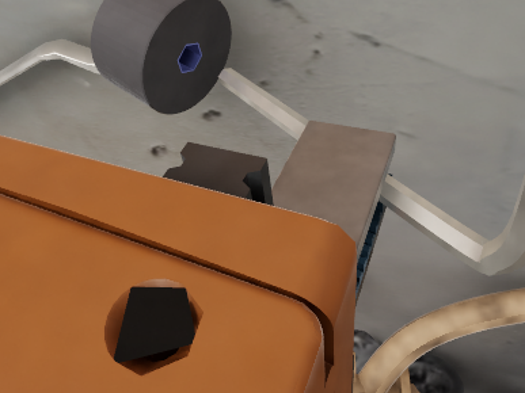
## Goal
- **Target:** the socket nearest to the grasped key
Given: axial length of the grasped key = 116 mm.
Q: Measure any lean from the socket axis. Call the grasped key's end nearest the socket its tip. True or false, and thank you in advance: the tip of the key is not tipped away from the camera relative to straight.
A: False

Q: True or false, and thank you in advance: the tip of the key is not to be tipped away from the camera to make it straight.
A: True

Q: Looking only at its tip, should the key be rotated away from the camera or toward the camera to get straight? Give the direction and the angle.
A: Toward the camera, 14°

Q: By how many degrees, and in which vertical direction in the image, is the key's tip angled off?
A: 5° up

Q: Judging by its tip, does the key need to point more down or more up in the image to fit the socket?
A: down

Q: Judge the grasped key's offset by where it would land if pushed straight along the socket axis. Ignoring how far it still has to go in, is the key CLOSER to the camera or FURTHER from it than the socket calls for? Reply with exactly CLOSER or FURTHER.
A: FURTHER

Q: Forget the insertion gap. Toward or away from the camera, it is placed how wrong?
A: Too far away from the camera

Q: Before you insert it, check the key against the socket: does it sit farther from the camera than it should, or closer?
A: Farther
